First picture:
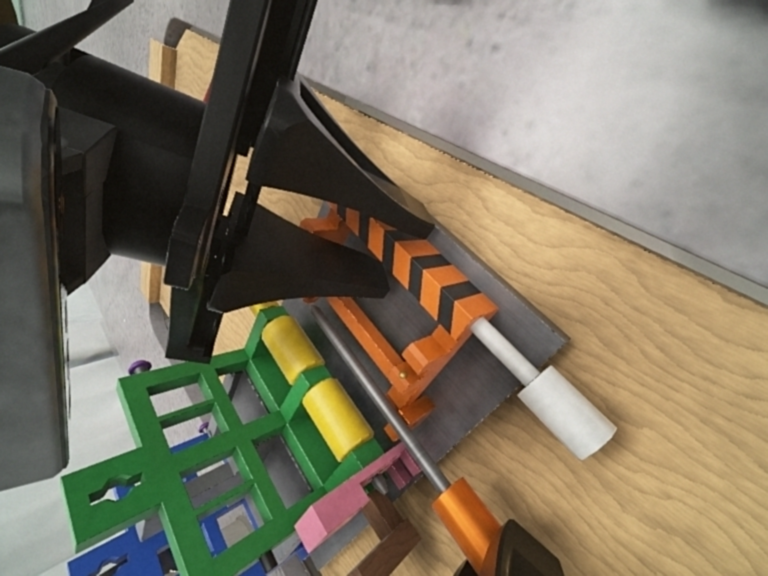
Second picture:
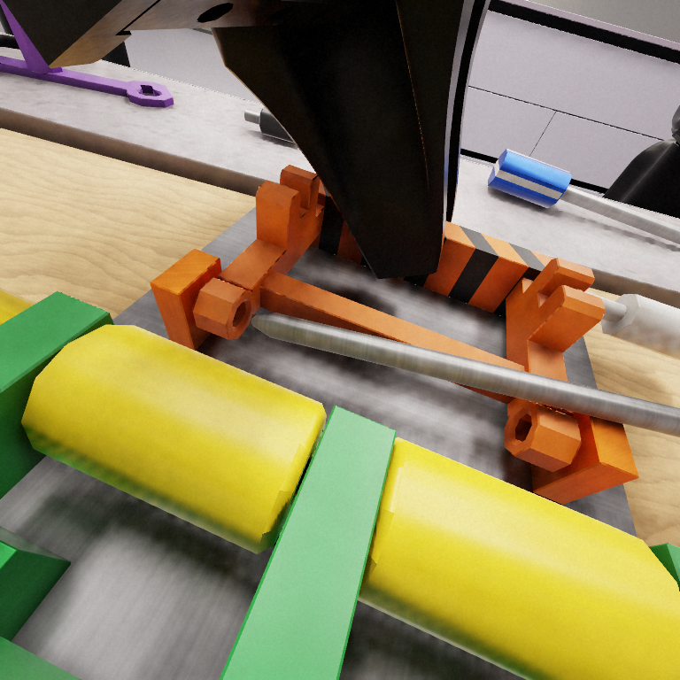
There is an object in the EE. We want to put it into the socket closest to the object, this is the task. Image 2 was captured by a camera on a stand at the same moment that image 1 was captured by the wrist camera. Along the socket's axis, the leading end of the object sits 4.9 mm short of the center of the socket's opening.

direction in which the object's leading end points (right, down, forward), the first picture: [-0.57, -0.61, 0.55]
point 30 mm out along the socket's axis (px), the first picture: [342, 333]
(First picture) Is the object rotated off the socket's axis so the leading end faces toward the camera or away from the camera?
away
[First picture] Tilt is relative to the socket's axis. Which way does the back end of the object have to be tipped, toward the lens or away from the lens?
Away from the lens
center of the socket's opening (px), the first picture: [313, 295]
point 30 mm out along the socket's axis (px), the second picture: [351, 359]
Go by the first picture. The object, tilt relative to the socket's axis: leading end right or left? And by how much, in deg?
0°
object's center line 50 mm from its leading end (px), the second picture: [464, 371]
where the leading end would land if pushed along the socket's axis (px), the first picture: [307, 299]
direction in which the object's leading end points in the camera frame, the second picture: [-0.97, -0.23, 0.10]
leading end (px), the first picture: [311, 305]
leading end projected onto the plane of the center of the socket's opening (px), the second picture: [234, 312]
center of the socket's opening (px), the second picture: [241, 315]
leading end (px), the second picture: [253, 320]
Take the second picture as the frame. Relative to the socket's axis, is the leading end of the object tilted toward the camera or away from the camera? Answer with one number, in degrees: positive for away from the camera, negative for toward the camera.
1
